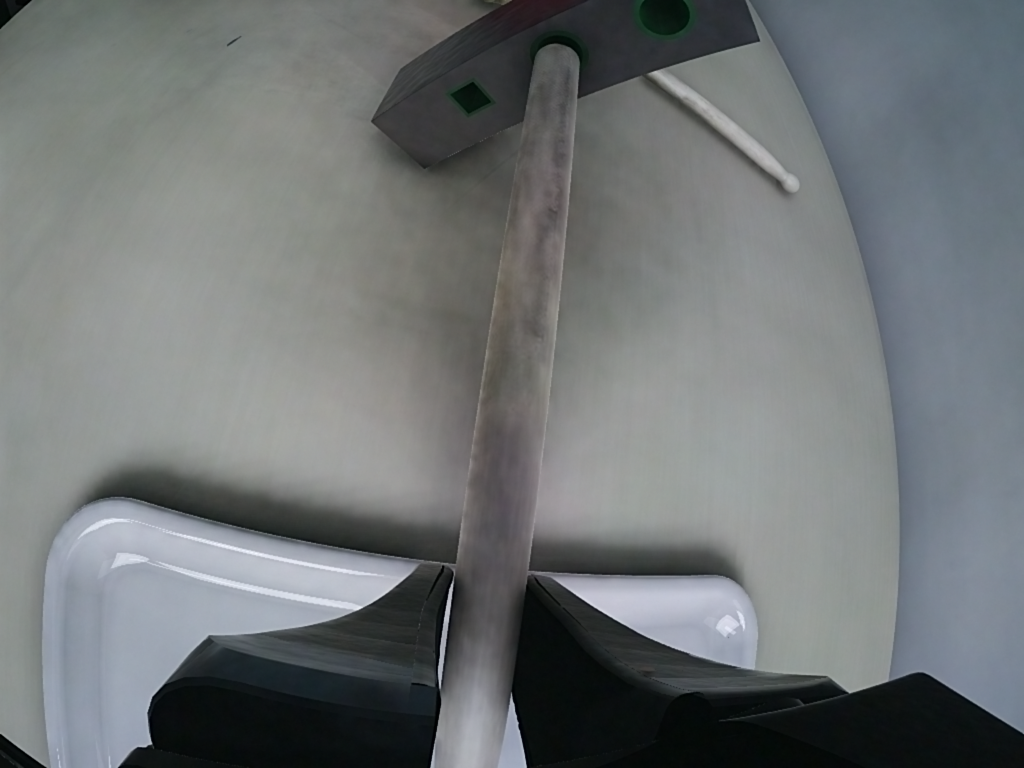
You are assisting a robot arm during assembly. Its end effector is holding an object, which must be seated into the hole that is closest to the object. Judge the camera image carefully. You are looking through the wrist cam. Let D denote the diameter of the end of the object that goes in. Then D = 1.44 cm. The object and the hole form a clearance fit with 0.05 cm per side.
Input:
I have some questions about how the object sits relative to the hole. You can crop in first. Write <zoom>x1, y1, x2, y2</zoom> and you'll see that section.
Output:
<zoom>490, 10, 660, 180</zoom>
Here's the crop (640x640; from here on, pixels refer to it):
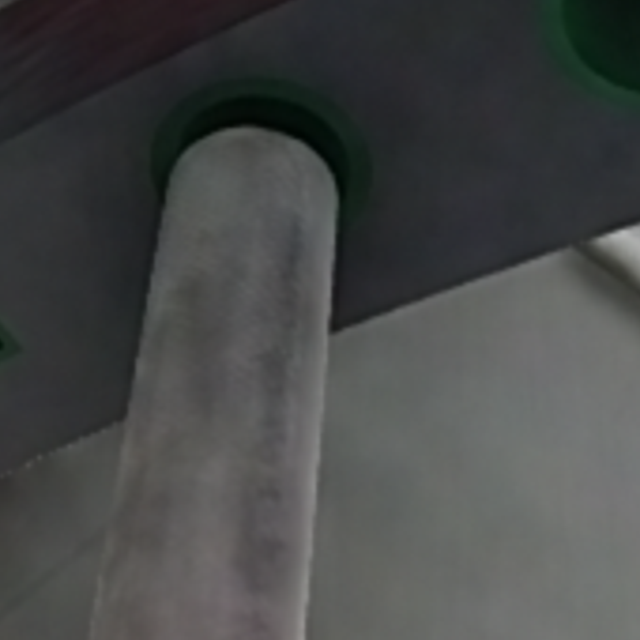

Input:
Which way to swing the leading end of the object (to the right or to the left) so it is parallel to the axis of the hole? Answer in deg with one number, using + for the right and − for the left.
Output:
1.2

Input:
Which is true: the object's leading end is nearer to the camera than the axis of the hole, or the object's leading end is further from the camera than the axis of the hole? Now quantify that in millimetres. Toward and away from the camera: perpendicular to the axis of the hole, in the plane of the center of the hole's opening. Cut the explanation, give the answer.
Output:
0.3 mm further

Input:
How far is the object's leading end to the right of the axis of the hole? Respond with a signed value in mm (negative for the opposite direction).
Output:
-0.4

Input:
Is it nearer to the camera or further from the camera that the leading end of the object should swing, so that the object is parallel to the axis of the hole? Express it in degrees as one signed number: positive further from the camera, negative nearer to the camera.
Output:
5.9

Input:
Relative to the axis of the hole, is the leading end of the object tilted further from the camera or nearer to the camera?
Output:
Nearer
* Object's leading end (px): [254, 179]
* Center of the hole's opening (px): [260, 169]
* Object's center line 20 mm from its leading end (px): [237, 316]
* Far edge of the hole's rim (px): [249, 239]
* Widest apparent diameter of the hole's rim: 178 px
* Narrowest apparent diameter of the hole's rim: 143 px
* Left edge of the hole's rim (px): [172, 156]
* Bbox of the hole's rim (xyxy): [171, 96, 349, 240]
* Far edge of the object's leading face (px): [245, 237]
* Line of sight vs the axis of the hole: 29.2°
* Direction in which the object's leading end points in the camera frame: [0.13, -0.96, 0.26]
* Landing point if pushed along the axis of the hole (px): [256, 171]
